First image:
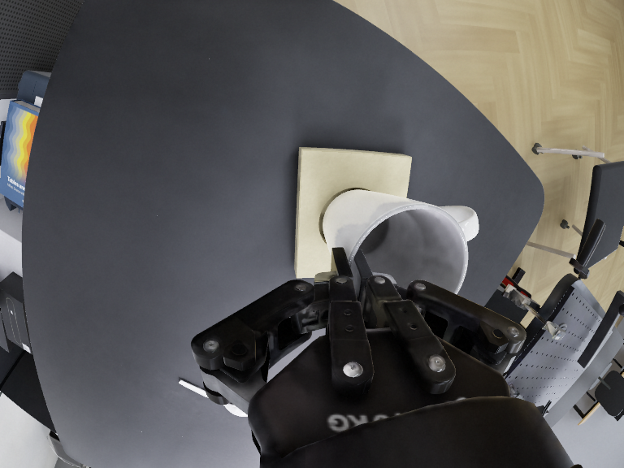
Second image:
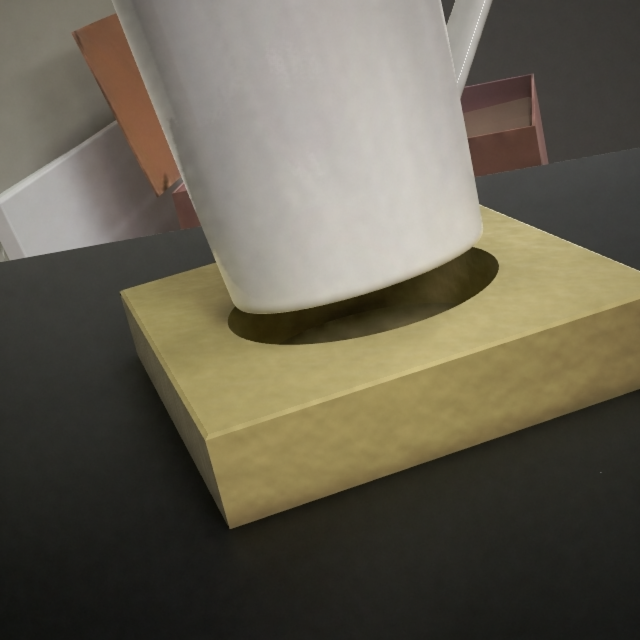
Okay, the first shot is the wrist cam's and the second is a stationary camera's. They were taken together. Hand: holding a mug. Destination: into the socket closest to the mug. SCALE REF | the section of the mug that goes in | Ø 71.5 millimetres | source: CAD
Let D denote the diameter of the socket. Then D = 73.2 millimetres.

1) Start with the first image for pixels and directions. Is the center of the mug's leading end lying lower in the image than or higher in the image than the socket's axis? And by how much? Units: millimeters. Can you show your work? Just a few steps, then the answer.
Leading end at [356, 223], socket at [354, 222]
Gap along the axis ≈ 5.4 mm
Pushed straight in, it lands at [354, 221]
Its miss has a component of 0.8 px up in the image
Scale that way ≈ 0.92 px/mm
Offset = 0.8 / 0.92 = 0.9 mm
=> 0.9 mm higher
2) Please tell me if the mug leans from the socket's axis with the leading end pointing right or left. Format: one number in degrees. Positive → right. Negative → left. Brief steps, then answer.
Leading end at [356, 223]
50 mm back along its center line: [371, 237]
If it were straight, that would be at [373, 244]
The difference has a component of 2.1 px left
At about 1.11 px/mm, that's 2.1 / 1.11 = 1.9 mm
Its tail end leans asin(1.9 / 50) = 2° that way, so its leading end points right
=> +2
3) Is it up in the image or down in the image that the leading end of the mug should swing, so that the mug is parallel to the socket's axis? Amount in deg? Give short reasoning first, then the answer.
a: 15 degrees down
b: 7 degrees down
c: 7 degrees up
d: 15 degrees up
Leading end at [356, 223]
50 mm back along its center line: [371, 237]
If it were straight, that would be at [373, 244]
The difference has a component of 6.4 px up in the image
At about 1.09 px/mm, that's 6.4 / 1.09 = 5.9 mm
Its tail end leans asin(5.9 / 50) = 7° that way, so its leading end points down in the image
=> c
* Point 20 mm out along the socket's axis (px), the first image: [360, 229]
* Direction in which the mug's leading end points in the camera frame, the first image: [-0.11, -0.27, 0.96]
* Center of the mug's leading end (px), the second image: [359, 269]
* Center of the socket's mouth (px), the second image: [361, 290]
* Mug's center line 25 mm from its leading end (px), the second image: [331, 179]
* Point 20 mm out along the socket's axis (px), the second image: [345, 218]
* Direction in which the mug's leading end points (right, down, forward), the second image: [0.29, 0.93, 0.22]
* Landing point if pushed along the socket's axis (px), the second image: [363, 288]
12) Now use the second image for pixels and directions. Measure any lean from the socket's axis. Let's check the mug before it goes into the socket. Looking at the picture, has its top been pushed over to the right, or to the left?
Left
